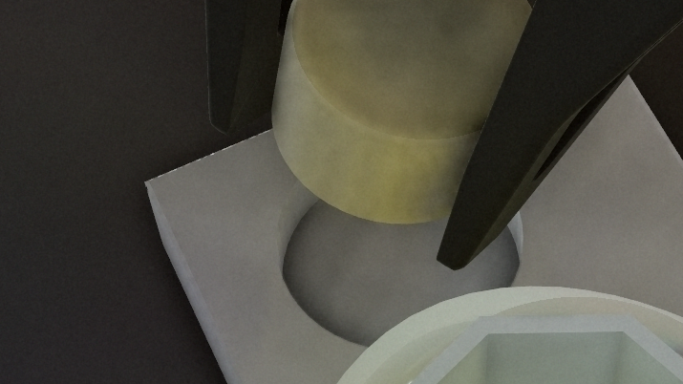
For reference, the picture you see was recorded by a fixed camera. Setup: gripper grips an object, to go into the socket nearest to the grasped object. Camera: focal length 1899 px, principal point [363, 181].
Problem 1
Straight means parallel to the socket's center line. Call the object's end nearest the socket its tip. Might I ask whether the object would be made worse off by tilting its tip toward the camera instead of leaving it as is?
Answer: Yes

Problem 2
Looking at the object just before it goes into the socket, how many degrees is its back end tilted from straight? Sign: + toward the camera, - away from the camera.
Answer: -3°

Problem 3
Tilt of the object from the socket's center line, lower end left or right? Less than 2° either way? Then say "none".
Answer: left
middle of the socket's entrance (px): [399, 237]
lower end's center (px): [393, 118]
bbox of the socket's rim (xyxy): [276, 131, 522, 349]
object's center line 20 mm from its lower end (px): [415, 35]
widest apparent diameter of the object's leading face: 244 px
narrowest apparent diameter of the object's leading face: 201 px
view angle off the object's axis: 34°
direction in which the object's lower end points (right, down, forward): [-0.13, 0.51, 0.85]
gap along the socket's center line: 36.4 mm
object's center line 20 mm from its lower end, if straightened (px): [390, 41]
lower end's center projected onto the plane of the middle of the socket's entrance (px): [399, 235]
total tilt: 10°
